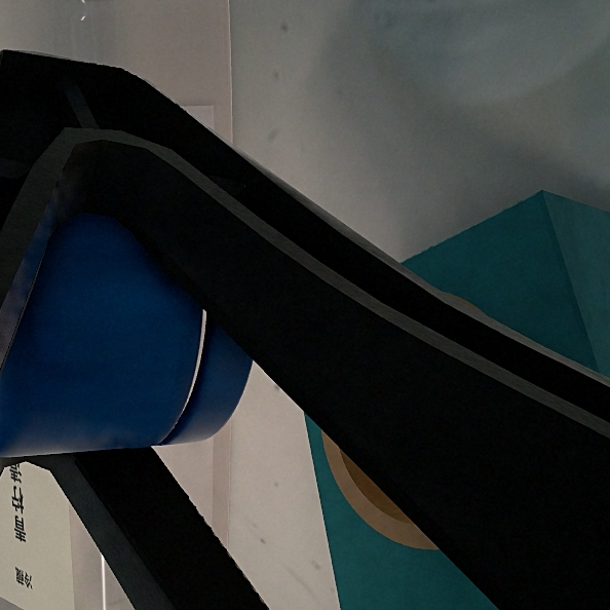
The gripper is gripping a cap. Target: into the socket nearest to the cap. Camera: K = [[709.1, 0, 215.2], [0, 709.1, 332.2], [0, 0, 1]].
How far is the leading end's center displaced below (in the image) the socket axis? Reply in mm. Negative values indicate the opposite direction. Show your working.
Leading end at (186, 290), socket at (411, 416)
Gap along the axis ≈ 47.3 mm
Pushed straight in, it lands at (465, 321)
Its miss has a component of 97.5 px toward the top of the picture
Scale that way ≈ 6.9 px/mm
Offset = 97.5 / 6.9 = 14.1 mm
=> -14.1
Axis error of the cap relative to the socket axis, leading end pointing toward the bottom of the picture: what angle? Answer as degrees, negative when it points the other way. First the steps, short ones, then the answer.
Leading end at (186, 290)
10 mm back along its center line: (90, 289)
If it were straight, that would be at (97, 280)
The difference has a component of 8.0 px toward the bottom of the picture
At about 10.64 px/mm, that's 8.0 / 10.64 = 0.8 mm
Its tail end leans asin(0.8 / 10) = 5° that way, so its leading end points toward the top of the picture
=> -5
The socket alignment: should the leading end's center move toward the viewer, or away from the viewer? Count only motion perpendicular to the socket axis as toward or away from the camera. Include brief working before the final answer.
Leading end at (186, 290), socket at (411, 416)
Gap along the axis ≈ 47.3 mm
Pushed straight in, it lands at (465, 321)
Its miss has a component of 51.0 px toward the viewer
Scale that way ≈ 5.83 px/mm
Offset = 51.0 / 5.83 = 8.7 mm
=> away
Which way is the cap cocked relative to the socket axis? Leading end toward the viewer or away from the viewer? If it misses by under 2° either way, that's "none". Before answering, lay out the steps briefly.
If it were straight, the cap would be seen about 56° from end-on
It's seen about 66° from end-on
Its tail end leans 66 - 56 = 10° away from the viewer, so its leading end points toward the viewer
=> toward
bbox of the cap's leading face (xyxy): [134, 135, 262, 441]
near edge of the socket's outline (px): (510, 427)
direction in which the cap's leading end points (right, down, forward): [0.89, -0.02, 0.45]
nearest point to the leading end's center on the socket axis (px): (136, 422)
